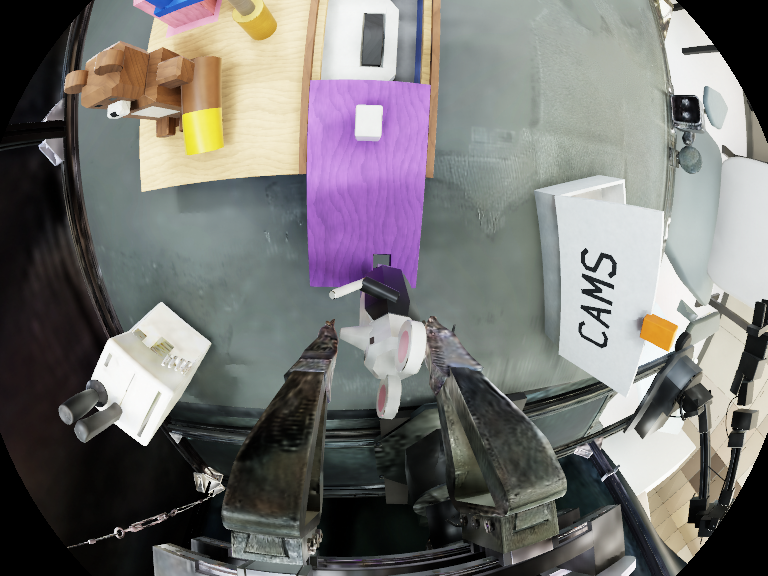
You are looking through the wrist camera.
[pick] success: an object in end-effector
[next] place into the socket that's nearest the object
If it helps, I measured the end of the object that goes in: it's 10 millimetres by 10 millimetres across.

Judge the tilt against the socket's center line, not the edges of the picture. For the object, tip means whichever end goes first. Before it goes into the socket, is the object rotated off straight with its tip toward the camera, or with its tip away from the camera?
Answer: It's rotated with its tip toward the camera.
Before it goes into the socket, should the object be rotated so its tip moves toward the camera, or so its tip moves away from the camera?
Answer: It should be rotated so its tip moves away from the camera.
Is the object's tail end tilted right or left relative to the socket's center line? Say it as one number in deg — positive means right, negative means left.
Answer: -1
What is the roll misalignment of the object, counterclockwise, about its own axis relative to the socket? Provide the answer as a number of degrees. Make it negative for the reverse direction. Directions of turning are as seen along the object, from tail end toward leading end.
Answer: -12
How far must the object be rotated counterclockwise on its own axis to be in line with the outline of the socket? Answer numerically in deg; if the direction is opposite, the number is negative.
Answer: 12
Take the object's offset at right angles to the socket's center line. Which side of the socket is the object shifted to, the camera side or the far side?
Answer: The far side, 2 mm.
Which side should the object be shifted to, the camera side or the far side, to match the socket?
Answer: The camera side, 2 mm.
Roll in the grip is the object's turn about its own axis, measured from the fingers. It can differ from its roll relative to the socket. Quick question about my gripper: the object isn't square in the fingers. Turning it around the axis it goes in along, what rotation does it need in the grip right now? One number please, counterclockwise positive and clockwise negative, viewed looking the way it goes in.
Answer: 12°
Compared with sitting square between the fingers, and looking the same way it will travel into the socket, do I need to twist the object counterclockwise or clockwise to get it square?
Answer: counterclockwise
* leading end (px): [382, 269]
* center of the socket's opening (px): [381, 262]
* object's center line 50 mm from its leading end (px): [388, 313]
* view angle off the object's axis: 25 degrees
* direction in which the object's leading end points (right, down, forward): [-0.06, -0.47, 0.88]
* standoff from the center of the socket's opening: 9 mm
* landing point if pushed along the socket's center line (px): [381, 265]
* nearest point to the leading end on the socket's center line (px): [382, 267]
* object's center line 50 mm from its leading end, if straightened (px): [389, 307]
